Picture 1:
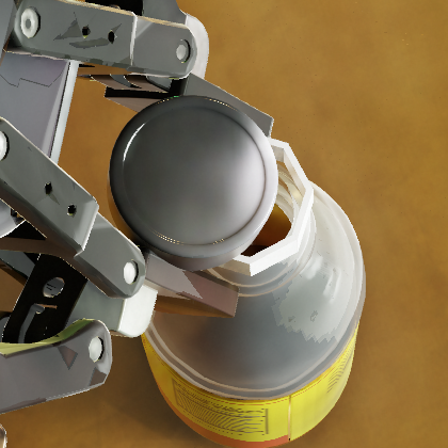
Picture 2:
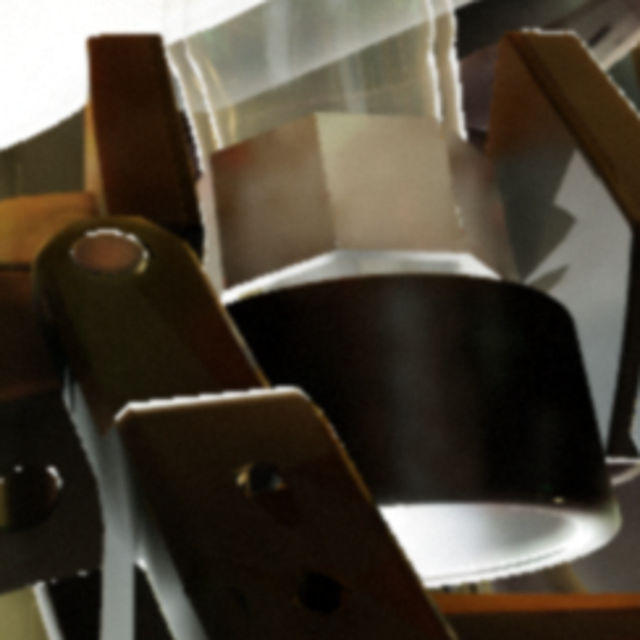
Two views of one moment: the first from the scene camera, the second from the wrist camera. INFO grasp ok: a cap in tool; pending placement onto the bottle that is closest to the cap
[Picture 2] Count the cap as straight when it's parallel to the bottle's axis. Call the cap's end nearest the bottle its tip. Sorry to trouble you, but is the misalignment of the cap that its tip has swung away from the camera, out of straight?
No
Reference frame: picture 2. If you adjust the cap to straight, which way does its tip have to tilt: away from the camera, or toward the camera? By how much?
Away from the camera, 7 degrees
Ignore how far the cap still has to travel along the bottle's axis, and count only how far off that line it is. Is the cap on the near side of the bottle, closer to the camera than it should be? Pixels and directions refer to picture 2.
Yes
